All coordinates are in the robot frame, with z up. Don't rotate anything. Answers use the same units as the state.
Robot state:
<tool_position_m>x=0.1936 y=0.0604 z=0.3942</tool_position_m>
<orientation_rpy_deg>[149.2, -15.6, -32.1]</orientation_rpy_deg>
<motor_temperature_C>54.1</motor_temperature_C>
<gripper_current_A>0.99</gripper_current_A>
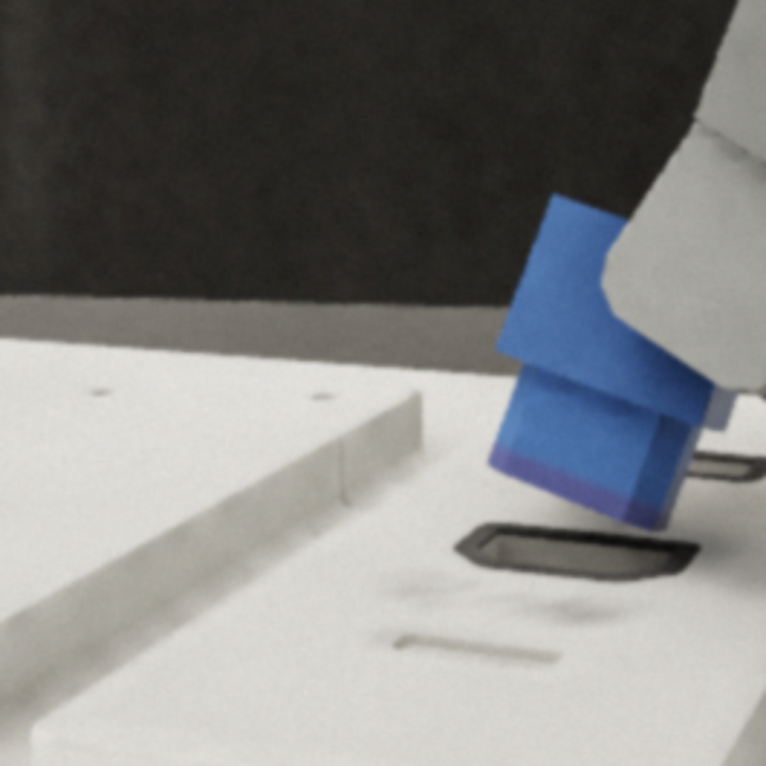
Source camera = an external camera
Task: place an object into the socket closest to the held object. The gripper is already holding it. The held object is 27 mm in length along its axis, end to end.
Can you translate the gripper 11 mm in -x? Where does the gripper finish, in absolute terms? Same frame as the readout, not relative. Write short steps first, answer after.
Now at x=0.1936 y=0.0604 z=0.3942
Move by x=-0.0110 y=0.0000 z=0.0000
x: 0.1936 - 0.0110 = 0.1826
y: 0.0604 + 0.0000 = 0.0604
z: 0.3942 + 0.0000 = 0.3942
Answer: x=0.1826 y=0.0604 z=0.3942
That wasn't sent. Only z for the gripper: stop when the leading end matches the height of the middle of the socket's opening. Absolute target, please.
x=0.1936 y=0.0604 z=0.3889
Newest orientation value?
[149.2, -15.6, -32.1]
